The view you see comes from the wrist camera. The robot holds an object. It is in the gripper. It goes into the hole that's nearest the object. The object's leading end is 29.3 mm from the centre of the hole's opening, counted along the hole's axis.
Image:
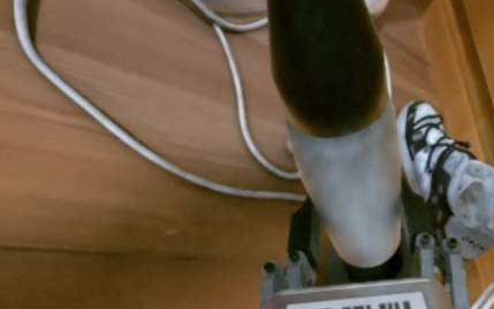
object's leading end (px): (367, 238)
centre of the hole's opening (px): (372, 258)
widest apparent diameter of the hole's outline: 62 px
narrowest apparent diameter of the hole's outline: 57 px
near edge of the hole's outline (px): (378, 287)
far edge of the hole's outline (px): (366, 232)
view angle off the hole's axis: 24°
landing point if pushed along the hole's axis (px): (370, 253)
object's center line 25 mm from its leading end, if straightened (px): (363, 222)

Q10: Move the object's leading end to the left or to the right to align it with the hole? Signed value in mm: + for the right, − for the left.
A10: 0.5

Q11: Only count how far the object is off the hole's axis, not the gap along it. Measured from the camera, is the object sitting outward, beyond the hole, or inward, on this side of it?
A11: Outward

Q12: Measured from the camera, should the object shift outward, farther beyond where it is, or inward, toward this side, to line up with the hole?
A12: Inward
